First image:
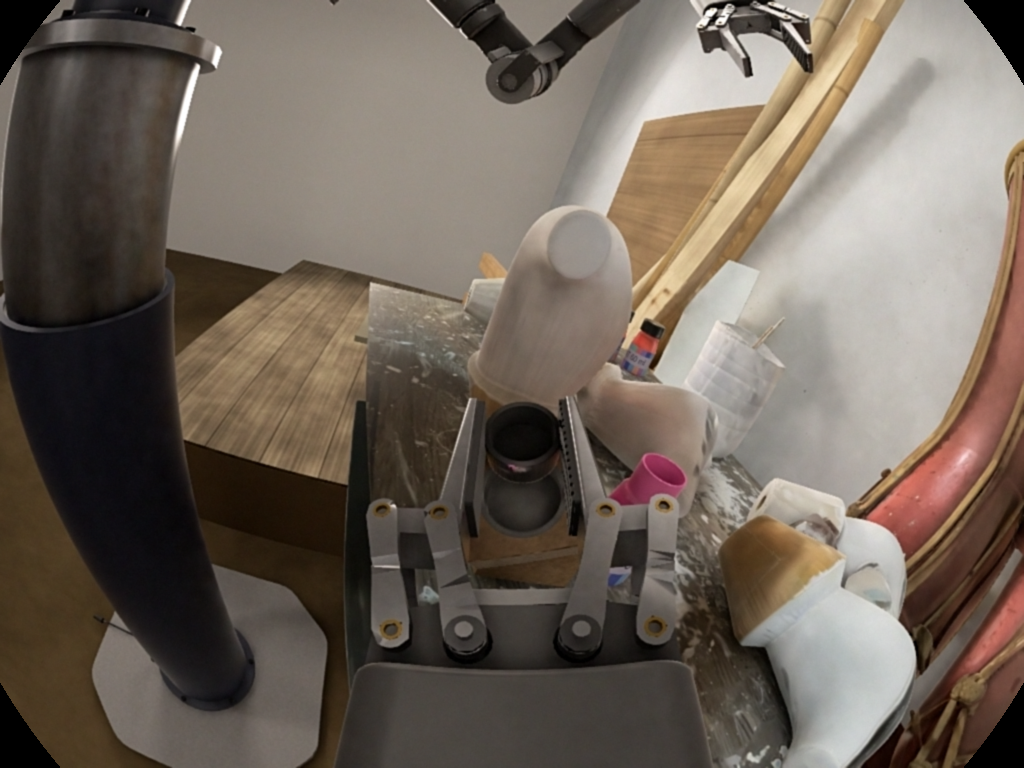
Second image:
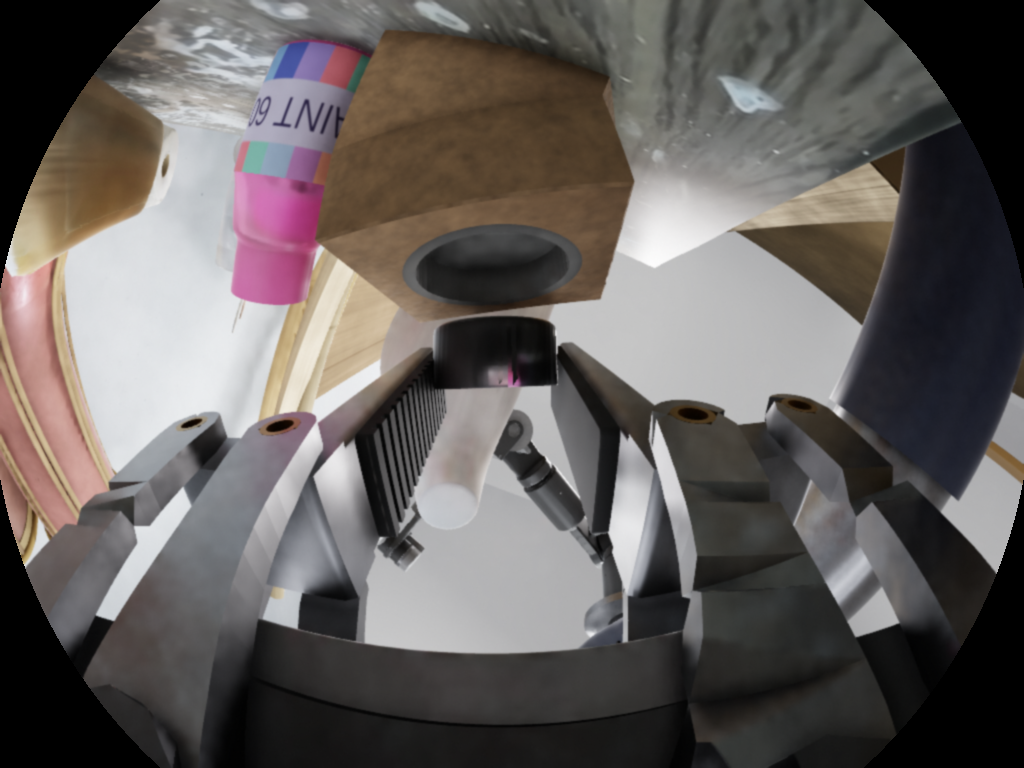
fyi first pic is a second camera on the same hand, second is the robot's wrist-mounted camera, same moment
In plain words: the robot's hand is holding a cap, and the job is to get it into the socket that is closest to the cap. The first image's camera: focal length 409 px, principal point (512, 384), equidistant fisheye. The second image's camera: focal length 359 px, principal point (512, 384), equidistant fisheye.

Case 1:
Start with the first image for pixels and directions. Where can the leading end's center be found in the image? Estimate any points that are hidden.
(523, 452)

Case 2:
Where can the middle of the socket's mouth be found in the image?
(522, 494)

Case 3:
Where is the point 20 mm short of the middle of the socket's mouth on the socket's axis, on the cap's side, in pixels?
(519, 480)

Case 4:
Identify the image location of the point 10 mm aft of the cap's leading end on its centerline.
(522, 441)

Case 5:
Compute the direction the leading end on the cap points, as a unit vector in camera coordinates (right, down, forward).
[0.04, 0.65, 0.76]

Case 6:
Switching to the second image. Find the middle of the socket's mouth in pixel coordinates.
(492, 273)

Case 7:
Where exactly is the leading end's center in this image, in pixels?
(494, 326)

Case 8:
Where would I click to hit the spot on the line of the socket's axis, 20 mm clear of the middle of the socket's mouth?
(499, 352)

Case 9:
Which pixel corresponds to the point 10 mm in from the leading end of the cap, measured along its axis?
(495, 361)

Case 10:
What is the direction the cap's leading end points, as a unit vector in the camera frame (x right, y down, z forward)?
[-0.04, -1.00, 0.00]

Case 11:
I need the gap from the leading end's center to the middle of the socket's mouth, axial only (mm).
8.0

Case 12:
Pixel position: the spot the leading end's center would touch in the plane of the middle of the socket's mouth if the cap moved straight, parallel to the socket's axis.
(492, 301)

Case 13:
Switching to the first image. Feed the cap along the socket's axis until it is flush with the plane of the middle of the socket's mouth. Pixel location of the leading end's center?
(524, 458)

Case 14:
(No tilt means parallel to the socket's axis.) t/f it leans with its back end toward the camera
false

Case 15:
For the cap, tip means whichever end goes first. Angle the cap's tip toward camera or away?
away

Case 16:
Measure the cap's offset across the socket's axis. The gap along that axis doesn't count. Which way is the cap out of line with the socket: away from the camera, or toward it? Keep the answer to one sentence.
It is out of line away from the camera.

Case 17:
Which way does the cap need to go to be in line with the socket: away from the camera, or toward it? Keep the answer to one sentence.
It needs to go toward the camera.

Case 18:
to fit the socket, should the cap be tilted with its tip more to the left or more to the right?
right
